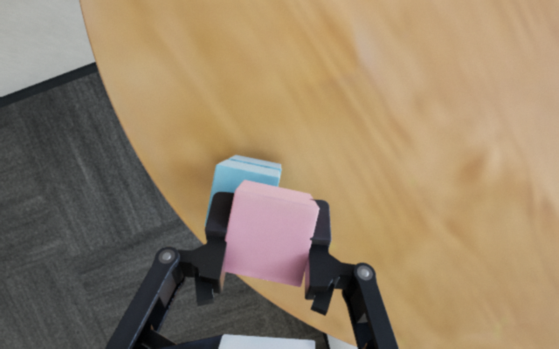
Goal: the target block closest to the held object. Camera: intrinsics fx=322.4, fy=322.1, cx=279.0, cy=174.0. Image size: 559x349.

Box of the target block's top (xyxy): [203, 163, 280, 239]

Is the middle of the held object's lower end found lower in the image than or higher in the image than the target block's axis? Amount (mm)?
6.0 mm lower
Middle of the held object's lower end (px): x=270, y=219
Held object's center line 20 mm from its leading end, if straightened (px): x=269, y=232
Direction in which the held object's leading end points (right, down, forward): [-0.01, -0.10, 1.00]

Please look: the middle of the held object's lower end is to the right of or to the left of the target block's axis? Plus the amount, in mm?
13.4 mm right

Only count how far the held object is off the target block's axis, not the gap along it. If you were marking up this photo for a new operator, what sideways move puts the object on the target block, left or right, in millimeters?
Left, 13.4 mm
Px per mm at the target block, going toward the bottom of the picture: 2.1
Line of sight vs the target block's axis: 14°
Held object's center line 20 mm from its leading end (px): x=269, y=231
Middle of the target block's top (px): x=241, y=202

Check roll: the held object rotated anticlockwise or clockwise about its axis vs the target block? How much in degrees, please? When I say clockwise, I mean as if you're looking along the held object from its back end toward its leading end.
0°

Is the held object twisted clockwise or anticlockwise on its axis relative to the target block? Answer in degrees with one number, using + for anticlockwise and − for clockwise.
0
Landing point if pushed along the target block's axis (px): x=270, y=215
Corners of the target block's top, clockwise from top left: x=215, y=163, x=280, y=177, x=266, y=239, x=203, y=227
